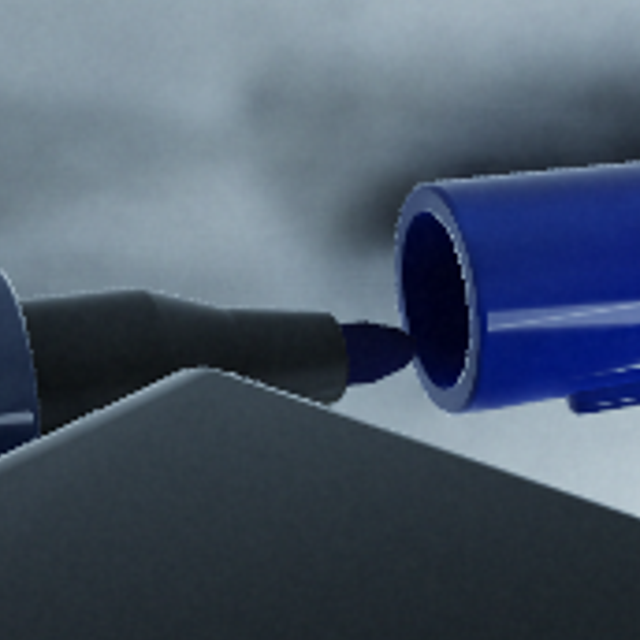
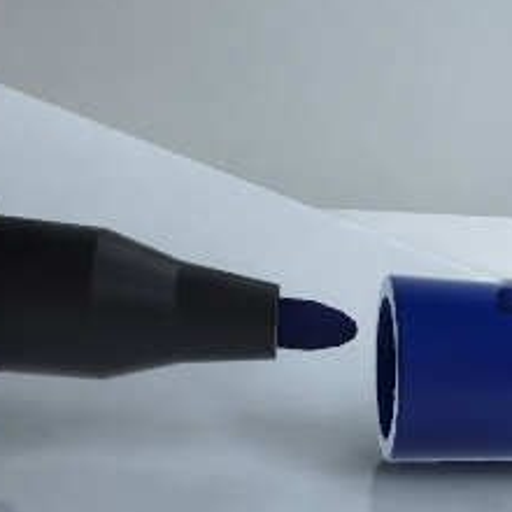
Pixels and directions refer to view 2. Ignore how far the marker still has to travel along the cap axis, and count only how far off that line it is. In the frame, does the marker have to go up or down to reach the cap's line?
It has to go down in the frame.
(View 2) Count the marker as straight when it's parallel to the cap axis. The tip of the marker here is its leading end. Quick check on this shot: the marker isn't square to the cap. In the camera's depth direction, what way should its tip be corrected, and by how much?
Away from the camera, 4°
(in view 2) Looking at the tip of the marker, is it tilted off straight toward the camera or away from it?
Toward
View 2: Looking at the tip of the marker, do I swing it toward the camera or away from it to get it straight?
Away
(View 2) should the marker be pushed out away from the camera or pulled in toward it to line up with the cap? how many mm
pushed out away from the camera, 1.5 mm
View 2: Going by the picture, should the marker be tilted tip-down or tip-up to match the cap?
tip-up
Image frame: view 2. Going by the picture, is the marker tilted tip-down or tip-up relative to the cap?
tip-down
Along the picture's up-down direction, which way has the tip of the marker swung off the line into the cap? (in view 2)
Downward
